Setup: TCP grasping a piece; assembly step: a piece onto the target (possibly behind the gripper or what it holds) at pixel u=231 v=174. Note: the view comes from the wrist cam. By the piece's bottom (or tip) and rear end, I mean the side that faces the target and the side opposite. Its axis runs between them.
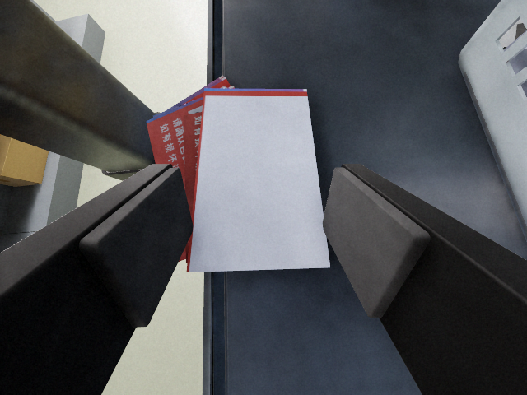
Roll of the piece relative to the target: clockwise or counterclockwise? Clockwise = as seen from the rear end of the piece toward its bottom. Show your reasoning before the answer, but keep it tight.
Across its bottom, its midline runs from (196, 164) to (316, 163)
Matched to the target, that would run from (196, 168) to (315, 159)
So it's rolled about 4° clockwise
Answer: clockwise

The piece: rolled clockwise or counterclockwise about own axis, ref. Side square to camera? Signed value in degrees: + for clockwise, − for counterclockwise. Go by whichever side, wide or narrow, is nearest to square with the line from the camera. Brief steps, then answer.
Across its bottom, its midline runs from (196, 164) to (316, 163)
Square to the camera, that would run from (197, 163) to (316, 164)
So it's rolled about 1° counterclockwise
Answer: -1

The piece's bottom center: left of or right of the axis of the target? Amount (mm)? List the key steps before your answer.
Bottom at (257, 164), target at (231, 174)
Gap along the axis ≈ 11.9 mm
Pushed straight on, it lands at (261, 172)
Its miss has a component of 30.0 px right
Scale that way ≈ 1.84 px/mm
Offset = 30.0 / 1.84 = 16.3 mm
Answer: right, 16.3 mm

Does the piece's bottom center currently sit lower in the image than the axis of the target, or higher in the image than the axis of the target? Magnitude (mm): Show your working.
Bottom at (257, 164), target at (231, 174)
Gap along the axis ≈ 11.9 mm
Pushed straight on, it lands at (261, 172)
Its miss has a component of 0.7 px up in the image
Scale that way ≈ 1.79 px/mm
Offset = 0.7 / 1.79 = 0.4 mm
Answer: higher, 0.4 mm

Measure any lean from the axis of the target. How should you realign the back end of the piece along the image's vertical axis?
Tilt it down

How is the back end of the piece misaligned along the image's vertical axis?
Tilted up

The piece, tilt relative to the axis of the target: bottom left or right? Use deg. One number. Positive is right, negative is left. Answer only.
-10

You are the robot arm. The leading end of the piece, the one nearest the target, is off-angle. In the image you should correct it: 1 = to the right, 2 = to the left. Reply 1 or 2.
1

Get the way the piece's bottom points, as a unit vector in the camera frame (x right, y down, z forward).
[-0.03, 0.31, 0.95]

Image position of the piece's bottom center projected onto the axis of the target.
(223, 166)
